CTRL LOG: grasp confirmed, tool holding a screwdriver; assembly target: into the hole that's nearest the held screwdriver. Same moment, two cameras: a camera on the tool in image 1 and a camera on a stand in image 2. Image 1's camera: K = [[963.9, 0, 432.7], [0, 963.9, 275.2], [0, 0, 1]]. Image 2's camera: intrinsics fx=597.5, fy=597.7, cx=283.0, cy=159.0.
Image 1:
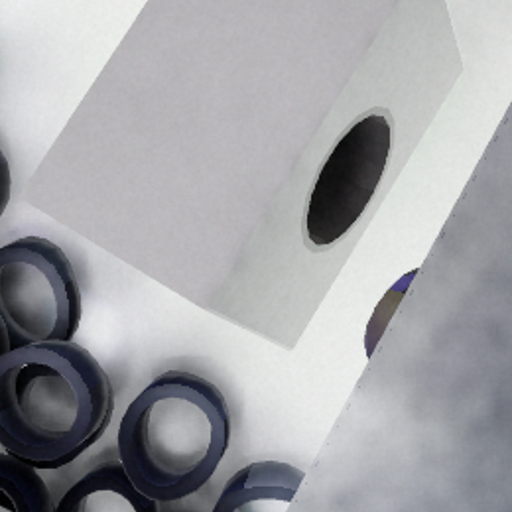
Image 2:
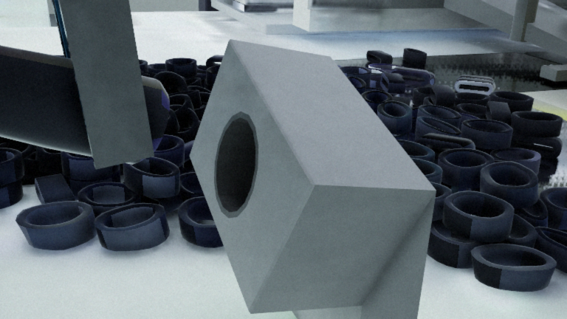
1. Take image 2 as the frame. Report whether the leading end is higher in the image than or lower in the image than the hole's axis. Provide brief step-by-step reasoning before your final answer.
Leading end at (157, 123), hole at (234, 165)
Gap along the axis ≈ 21.8 mm
Pushed straight in, it lands at (220, 129)
Its miss has a component of 34.5 px up in the image
Scale that way ≈ 3.03 px/mm
Offset = 34.5 / 3.03 = 11.4 mm
Answer: higher
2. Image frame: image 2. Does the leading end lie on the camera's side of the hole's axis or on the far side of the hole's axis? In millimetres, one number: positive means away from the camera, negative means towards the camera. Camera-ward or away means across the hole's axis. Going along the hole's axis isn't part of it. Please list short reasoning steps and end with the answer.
Image 2: leading end at (157, 123), hole at (234, 165)
Image 1: leading end at (396, 311), hole at (350, 181)
Let g be the gap along the axis, d the offset away from image 2's camera, and s the offset downward in image 2
s ≈ -11.4 mm
In image 2 it looks 25.4 mm out along the axis: 0.91 g + 0.42 d + 0.01 s = 25.4
In image 1 it looks 17.3 mm across the axis (down is positive): 0.89 d - 0.45 s = 17.3
Solving: g = 21.7 mm, d = 13.7 mm
Answer: 13.7
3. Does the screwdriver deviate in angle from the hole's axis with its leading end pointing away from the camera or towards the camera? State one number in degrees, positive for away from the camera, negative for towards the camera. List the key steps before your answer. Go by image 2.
Leading end at (157, 123)
30 mm back along its center line: (61, 102)
If it were straight, that would be at (59, 114)
The difference has a component of 0.5 px towards the camera
At about 0.55 px/mm, that's 0.5 / 0.55 = 0.9 mm
Its back end leans asin(0.9 / 30) = 2° that way, so its leading end points away from the camera
Answer: 2
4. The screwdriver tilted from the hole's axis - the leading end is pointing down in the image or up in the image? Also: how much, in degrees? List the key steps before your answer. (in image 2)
Leading end at (157, 123)
30 mm back along its center line: (61, 102)
If it were straight, that would be at (59, 114)
The difference has a component of 12.4 px up in the image
At about 3.38 px/mm, that's 12.4 / 3.38 = 3.7 mm
Its back end leans asin(3.7 / 30) = 7° that way, so its leading end points down in the image
Answer: down, 7 degrees
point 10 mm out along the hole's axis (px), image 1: (392, 204)
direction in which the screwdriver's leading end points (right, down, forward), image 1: [-0.80, -0.48, 0.35]
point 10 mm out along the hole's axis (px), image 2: (205, 163)
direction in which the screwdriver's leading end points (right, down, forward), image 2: [0.84, 0.18, 0.52]
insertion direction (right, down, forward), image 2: [0.87, 0.06, 0.49]
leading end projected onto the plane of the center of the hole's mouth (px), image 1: (301, 257)
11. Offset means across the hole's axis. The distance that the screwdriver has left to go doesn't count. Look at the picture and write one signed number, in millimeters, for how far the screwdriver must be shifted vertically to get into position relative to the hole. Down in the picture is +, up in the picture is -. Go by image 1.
-17.5 mm
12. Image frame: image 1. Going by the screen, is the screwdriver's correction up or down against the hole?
The correction is up on the screen.
